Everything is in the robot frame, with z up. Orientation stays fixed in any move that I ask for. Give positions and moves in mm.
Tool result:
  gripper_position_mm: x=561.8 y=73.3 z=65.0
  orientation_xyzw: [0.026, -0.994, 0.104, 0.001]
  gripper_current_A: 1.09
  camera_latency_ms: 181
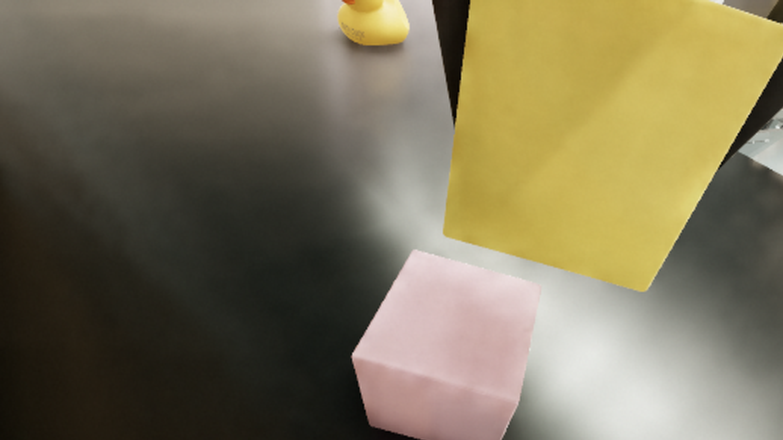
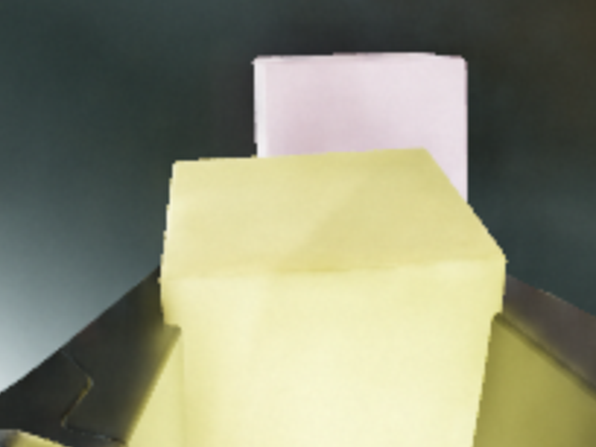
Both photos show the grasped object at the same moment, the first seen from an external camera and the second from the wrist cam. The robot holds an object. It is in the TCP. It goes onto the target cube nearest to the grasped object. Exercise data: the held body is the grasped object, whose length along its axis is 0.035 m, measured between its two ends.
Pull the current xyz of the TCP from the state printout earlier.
x=561.8 y=73.3 z=65.0
